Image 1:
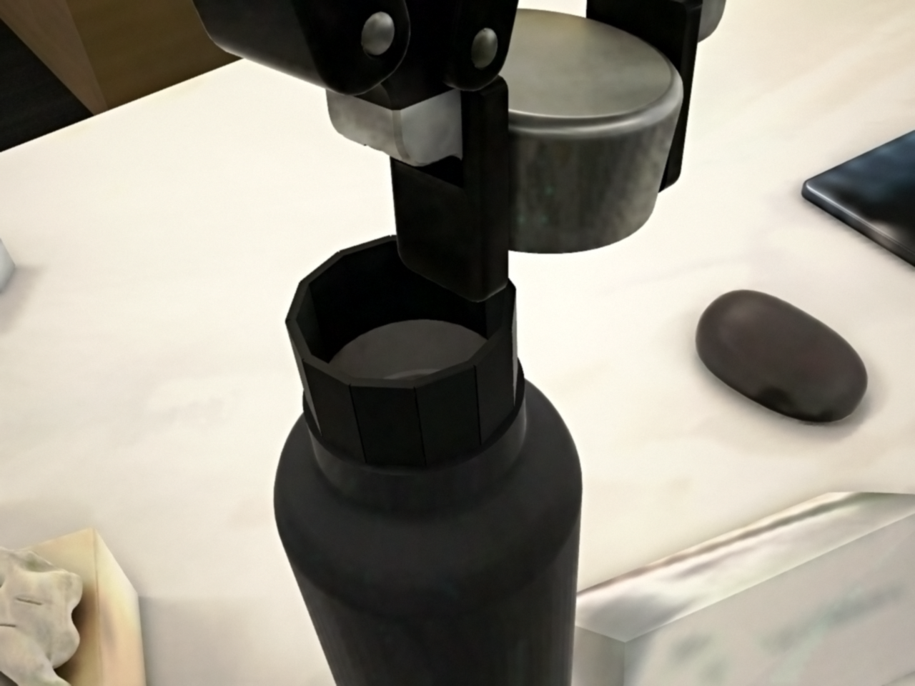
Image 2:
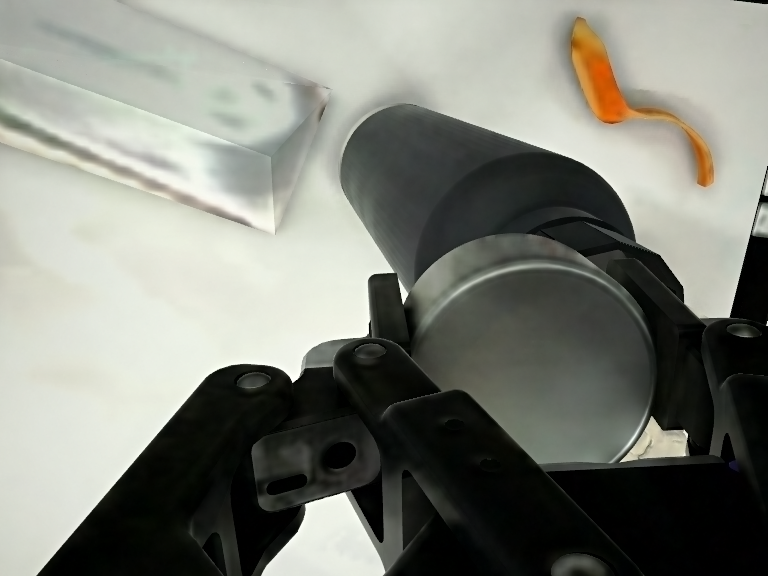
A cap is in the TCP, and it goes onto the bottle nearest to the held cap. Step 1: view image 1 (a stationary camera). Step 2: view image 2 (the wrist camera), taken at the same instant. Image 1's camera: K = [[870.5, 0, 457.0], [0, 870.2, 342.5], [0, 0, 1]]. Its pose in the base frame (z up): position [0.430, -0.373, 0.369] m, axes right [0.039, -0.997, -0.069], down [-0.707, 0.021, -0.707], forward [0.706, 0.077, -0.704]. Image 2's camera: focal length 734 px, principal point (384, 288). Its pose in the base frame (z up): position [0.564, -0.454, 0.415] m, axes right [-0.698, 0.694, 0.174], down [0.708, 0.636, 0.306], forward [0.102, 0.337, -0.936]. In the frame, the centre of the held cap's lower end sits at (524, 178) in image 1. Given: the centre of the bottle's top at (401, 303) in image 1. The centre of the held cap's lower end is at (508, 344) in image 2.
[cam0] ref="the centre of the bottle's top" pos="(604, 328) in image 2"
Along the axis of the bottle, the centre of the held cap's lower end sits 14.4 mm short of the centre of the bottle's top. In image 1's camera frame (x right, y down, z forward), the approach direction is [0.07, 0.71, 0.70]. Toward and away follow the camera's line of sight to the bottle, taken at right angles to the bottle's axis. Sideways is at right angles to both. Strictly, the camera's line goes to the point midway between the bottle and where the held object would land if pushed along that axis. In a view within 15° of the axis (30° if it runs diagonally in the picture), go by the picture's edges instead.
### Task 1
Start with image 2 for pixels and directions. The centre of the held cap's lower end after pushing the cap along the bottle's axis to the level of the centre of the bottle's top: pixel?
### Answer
(488, 321)
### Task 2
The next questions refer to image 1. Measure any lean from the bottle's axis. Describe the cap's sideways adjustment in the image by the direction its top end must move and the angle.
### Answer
Left, 9°
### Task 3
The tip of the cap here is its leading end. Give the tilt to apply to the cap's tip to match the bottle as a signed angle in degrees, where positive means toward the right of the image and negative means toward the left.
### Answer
+9°
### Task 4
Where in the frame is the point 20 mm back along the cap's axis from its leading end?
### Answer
(539, 79)
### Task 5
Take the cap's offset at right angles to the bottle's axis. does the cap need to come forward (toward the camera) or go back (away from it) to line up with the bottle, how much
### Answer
forward, 16.5 mm
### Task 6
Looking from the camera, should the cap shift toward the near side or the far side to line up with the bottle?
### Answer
Near side
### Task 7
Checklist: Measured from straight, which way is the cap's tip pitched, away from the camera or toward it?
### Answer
The tip is pitched 4° toward the camera.
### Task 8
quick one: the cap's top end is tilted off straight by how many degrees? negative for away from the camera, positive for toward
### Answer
-4°
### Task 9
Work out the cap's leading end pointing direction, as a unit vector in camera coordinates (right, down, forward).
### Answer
[-0.08, 0.75, 0.65]
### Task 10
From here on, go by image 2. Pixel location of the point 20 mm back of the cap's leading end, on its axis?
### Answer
(526, 379)
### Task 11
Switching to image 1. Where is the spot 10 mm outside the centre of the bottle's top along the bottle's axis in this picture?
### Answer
(394, 262)
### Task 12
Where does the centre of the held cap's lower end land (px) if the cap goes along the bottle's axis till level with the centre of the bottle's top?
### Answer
(525, 238)
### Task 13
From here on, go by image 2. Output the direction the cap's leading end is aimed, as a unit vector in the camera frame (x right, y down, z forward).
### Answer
[-0.02, -0.26, 0.97]
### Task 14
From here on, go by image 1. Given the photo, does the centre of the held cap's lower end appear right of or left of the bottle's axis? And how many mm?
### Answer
Right, 25.3 mm
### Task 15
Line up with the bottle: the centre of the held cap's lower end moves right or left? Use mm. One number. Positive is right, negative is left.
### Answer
-25.3
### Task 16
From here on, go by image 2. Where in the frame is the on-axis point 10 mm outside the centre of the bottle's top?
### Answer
(623, 343)
